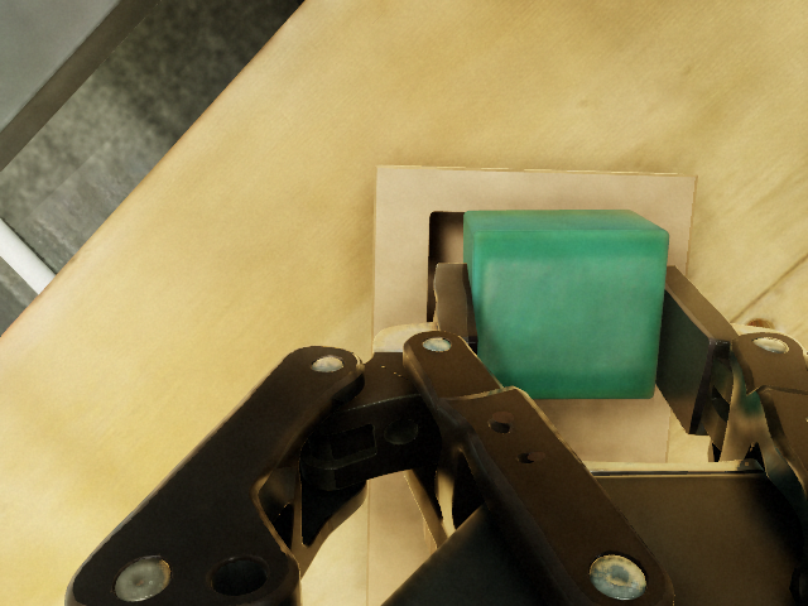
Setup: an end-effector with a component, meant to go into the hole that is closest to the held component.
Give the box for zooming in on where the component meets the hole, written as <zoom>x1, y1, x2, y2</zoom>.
<zoom>300, 30, 760, 490</zoom>
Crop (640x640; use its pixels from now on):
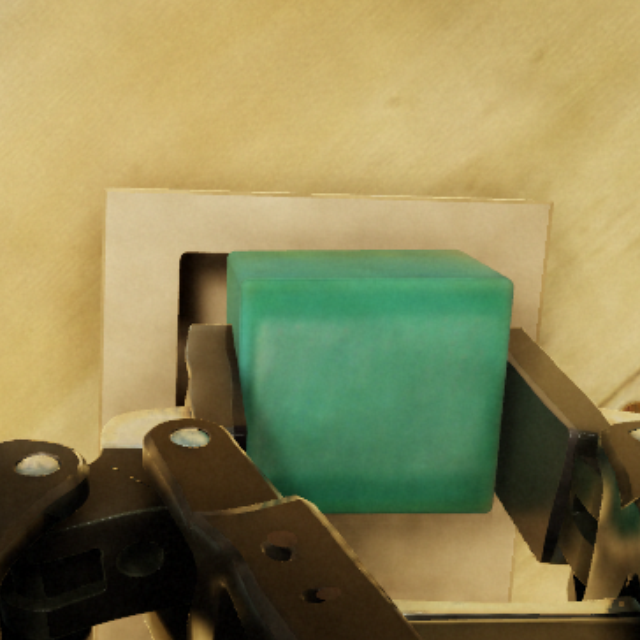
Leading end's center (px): (338, 355)
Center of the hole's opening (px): (292, 365)
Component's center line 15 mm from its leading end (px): (357, 379)
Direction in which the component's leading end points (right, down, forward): [-0.01, -0.28, 0.96]
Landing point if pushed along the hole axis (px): (335, 350)
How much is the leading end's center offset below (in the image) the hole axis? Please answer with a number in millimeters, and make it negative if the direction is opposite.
-3
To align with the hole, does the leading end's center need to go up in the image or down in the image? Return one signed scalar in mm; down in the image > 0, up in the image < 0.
3
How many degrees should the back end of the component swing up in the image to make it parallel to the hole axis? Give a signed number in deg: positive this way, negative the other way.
5
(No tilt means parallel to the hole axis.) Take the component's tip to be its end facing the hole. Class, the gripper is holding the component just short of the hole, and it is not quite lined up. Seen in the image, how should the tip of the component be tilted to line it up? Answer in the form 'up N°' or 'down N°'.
down 5°
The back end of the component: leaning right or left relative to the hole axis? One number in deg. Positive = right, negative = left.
3
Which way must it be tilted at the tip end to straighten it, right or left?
right
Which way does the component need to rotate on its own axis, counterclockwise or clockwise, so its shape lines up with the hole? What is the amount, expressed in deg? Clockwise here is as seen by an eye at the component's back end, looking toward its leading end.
2 degrees clockwise
